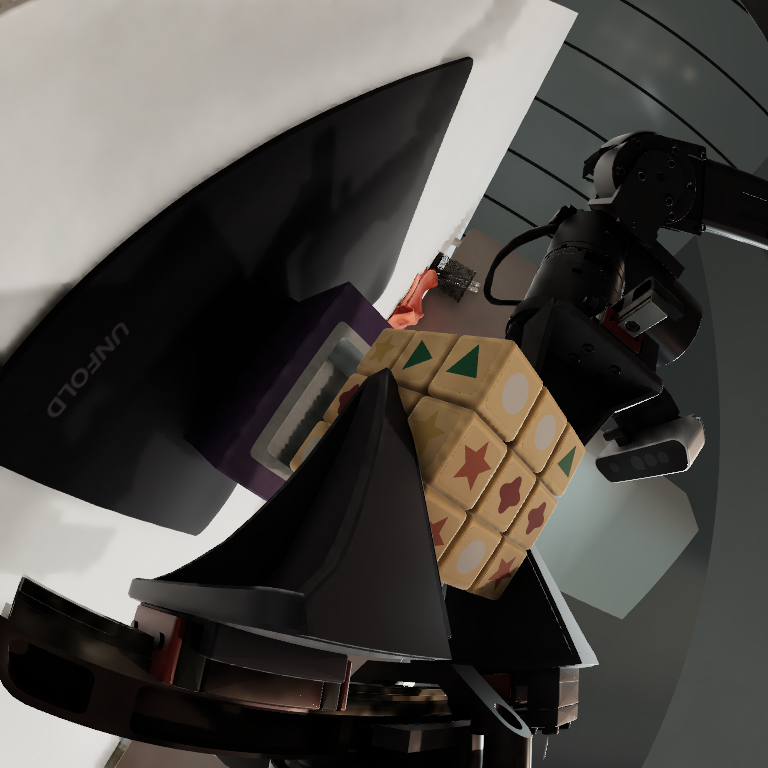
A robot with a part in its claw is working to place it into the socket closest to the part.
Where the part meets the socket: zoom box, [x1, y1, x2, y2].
[200, 170, 610, 580]
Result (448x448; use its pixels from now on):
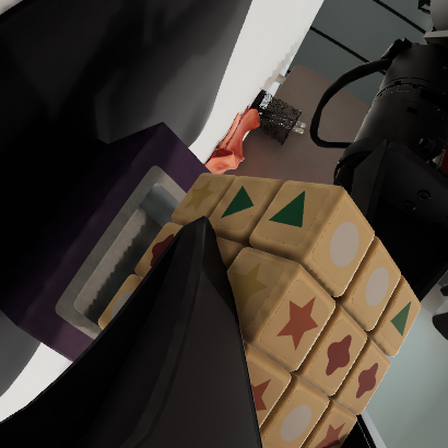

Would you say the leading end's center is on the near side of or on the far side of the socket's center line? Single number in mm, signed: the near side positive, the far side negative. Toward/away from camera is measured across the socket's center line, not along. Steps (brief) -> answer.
Leading end at [207, 290], socket at [168, 284]
Gap along the axis ≈ 32.4 mm
Pushed straight in, it lands at [158, 281]
Its miss has a component of 10.1 px to the near side
Scale that way ≈ 2.11 px/mm
Offset = 10.1 / 2.11 = 4.8 mm
=> 4.8

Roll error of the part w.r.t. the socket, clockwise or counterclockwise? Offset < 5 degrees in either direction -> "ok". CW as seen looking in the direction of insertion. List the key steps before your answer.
Across its leading end, its midline runs from [160, 360] to [253, 222]
Matched to the socket, that would run from [157, 358] to [255, 224]
So it's rolled about 3° counterclockwise
=> ok

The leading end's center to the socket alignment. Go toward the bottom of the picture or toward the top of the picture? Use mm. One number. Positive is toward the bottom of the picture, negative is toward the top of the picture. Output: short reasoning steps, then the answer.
Leading end at [207, 290], socket at [168, 284]
Gap along the axis ≈ 32.4 mm
Pushed straight in, it lands at [158, 281]
Its miss has a component of 1.3 px toward the top of the picture
Scale that way ≈ 2.49 px/mm
Offset = 1.3 / 2.49 = 0.5 mm
=> 0.5

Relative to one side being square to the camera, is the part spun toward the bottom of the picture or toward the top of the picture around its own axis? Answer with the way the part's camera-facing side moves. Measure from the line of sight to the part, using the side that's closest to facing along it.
Up

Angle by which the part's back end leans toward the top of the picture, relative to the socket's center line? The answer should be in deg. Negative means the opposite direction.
-10

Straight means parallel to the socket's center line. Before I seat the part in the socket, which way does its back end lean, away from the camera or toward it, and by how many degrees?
Toward the camera, by 2 degrees.
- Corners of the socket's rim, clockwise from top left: [156, 180], [244, 265], [179, 379], [70, 306]
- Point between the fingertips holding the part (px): [260, 283]
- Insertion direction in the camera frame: [-0.60, -0.01, 0.80]
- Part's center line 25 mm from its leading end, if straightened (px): [259, 299]
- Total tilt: 10 degrees
